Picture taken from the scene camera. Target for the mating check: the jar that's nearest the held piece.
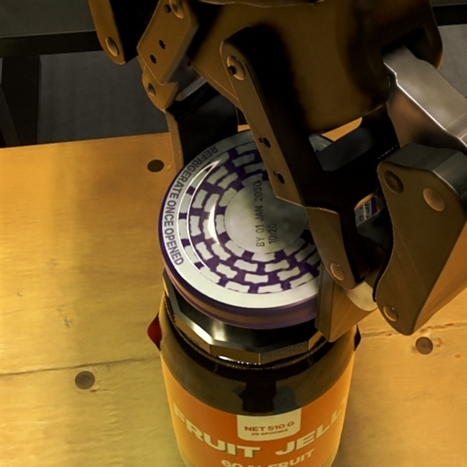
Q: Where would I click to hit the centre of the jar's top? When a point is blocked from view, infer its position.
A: (255, 270)
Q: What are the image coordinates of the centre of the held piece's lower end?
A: (269, 228)
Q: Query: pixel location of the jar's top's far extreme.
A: (256, 197)
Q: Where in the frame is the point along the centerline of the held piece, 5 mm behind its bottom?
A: (266, 220)
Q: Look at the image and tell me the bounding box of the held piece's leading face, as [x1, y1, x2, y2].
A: [161, 139, 380, 329]
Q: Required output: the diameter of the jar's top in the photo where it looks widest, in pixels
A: 184 px
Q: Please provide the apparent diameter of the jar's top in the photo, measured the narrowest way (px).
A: 152 px
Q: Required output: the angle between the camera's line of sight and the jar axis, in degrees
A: 34 degrees
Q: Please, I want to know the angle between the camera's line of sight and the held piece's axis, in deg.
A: 32 degrees
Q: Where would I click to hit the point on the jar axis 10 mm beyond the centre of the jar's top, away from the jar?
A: (255, 253)
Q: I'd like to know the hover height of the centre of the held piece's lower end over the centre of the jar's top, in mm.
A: 24 mm
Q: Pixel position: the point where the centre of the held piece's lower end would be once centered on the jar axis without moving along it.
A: (255, 226)
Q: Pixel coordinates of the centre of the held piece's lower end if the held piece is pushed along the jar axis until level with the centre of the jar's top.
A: (268, 272)
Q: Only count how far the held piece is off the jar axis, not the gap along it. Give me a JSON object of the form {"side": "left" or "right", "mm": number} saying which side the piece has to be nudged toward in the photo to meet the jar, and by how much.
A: {"side": "left", "mm": 4}
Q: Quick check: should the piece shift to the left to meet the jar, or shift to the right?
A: It should shift to the left.
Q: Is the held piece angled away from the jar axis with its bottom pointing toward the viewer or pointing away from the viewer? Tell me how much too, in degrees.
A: away, 6 degrees
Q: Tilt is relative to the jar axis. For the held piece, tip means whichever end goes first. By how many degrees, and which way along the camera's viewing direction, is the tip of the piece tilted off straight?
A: 6° away from the camera
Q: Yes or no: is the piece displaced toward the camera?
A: Yes
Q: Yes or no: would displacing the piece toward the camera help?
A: No
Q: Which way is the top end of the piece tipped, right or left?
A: It's tipped left.
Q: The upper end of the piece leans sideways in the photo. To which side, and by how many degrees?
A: Left, 8°
